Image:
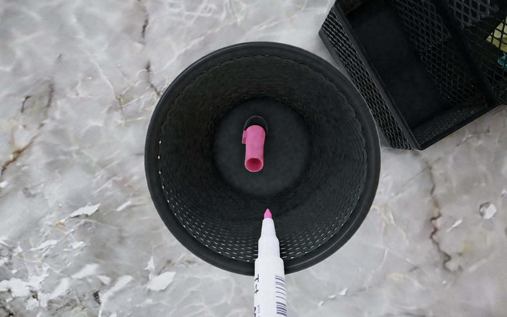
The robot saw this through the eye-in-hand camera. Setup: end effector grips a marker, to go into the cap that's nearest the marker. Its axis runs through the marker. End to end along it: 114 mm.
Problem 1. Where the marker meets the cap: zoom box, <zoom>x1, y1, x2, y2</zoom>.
<zoom>210, 120, 370, 280</zoom>
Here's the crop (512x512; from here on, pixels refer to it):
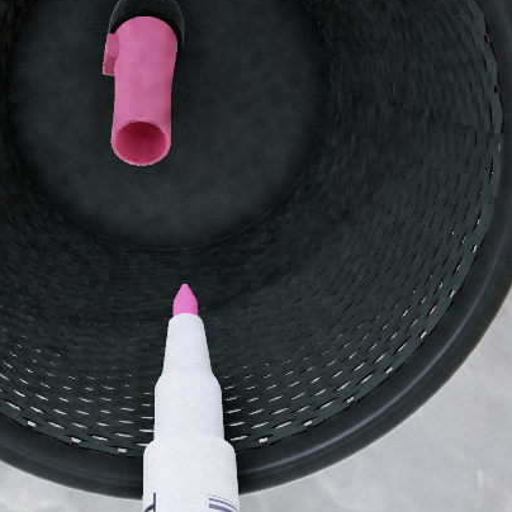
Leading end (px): (184, 285)
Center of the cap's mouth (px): (141, 142)
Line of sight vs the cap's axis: 37°
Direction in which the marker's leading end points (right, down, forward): [0.02, -0.66, 0.75]
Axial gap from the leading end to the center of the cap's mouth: 34.2 mm
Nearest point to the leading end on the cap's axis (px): (135, 285)
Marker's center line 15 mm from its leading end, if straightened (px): (187, 374)
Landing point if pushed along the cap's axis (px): (180, 142)

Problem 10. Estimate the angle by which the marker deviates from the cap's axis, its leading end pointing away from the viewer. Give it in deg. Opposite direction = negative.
-7
